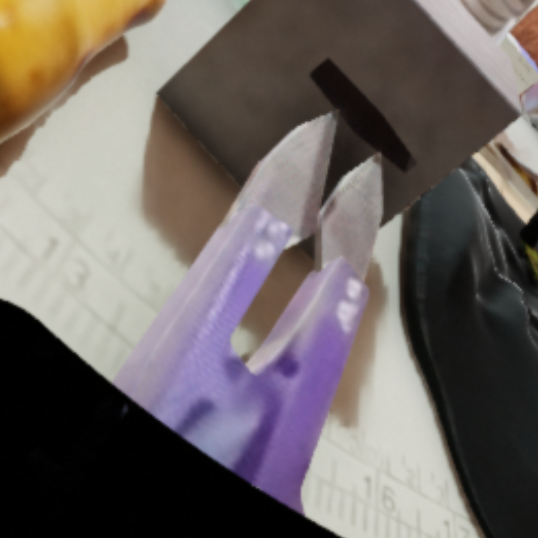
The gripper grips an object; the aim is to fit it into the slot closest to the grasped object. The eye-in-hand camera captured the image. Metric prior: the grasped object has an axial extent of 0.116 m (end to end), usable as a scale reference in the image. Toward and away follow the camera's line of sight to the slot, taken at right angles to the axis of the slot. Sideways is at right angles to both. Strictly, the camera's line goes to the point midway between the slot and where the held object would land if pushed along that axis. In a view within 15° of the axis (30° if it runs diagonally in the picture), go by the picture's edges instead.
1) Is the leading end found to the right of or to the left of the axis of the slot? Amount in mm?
0 mm
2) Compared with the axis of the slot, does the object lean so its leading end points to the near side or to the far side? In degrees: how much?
14 degrees to the near side
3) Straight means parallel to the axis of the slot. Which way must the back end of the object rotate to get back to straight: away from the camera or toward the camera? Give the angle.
Toward the camera, 14°
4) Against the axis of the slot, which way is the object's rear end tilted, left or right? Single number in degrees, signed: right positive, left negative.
0
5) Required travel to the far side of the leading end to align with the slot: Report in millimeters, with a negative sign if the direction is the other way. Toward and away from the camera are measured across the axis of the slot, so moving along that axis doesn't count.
0
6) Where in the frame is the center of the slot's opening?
[364, 119]
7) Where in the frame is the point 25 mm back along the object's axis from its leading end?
[319, 206]
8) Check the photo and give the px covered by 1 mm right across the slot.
4.7
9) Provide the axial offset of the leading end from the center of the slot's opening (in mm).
9
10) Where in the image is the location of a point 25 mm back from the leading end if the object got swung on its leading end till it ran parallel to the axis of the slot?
[333, 180]
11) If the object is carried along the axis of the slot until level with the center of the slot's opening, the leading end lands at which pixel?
[364, 117]
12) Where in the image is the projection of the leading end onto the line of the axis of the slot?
[356, 133]
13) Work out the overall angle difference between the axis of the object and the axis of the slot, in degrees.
14
